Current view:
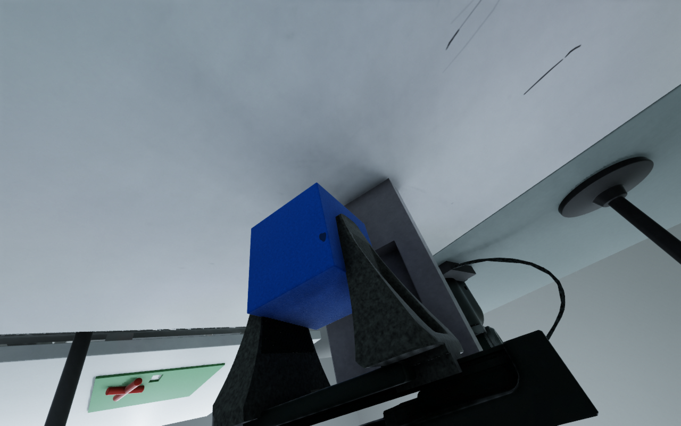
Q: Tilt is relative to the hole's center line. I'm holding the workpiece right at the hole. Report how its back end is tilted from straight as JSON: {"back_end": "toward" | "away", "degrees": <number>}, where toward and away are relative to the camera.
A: {"back_end": "away", "degrees": 3}

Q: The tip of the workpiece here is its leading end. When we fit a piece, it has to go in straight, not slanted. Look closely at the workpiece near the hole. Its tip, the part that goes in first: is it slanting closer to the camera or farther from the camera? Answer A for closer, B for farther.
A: A

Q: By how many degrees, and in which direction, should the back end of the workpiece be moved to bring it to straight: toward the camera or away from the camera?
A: 3°, toward the camera

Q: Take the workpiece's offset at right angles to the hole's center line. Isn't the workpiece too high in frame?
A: No

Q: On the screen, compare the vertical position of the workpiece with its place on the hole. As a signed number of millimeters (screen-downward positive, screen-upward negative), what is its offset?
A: +5 mm

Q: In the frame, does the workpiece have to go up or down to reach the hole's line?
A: It has to go up in the frame.
